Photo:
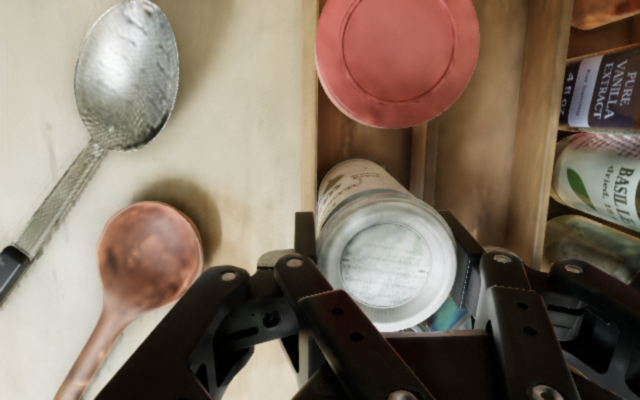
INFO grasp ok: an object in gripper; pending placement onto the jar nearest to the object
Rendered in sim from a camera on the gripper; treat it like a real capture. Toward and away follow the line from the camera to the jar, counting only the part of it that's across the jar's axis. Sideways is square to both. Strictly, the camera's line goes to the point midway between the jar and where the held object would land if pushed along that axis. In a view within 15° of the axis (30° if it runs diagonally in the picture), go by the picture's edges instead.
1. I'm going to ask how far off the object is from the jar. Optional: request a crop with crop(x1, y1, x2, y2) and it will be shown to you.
crop(270, 110, 560, 400)
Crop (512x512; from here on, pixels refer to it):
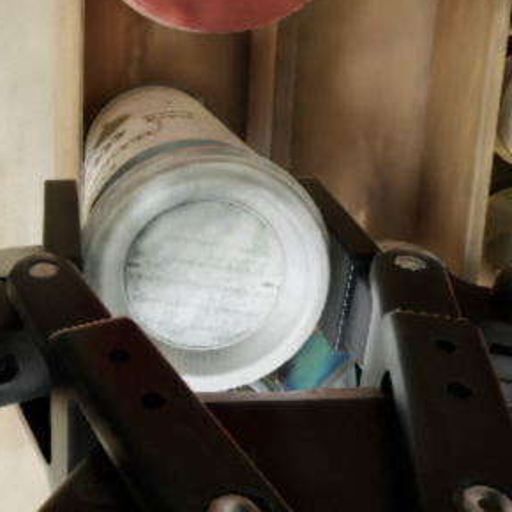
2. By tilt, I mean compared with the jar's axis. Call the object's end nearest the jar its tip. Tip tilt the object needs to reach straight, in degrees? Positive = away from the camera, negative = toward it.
+4°
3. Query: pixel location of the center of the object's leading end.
(201, 269)
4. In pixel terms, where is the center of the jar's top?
(193, 248)
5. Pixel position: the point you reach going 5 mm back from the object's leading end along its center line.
(206, 280)
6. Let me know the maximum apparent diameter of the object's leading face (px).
256 px
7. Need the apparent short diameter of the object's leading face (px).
235 px
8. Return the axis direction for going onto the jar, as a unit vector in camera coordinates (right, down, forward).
[0.01, -0.20, 0.98]
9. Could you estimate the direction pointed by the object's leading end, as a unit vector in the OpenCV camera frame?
[-0.03, -0.26, 0.96]
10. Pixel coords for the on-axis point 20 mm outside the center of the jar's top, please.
(206, 281)
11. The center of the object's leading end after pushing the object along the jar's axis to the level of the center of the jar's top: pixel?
(189, 240)
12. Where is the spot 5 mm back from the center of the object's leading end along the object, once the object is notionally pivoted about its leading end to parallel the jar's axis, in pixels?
(205, 278)
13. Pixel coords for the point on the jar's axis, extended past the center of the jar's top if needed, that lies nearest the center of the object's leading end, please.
(206, 279)
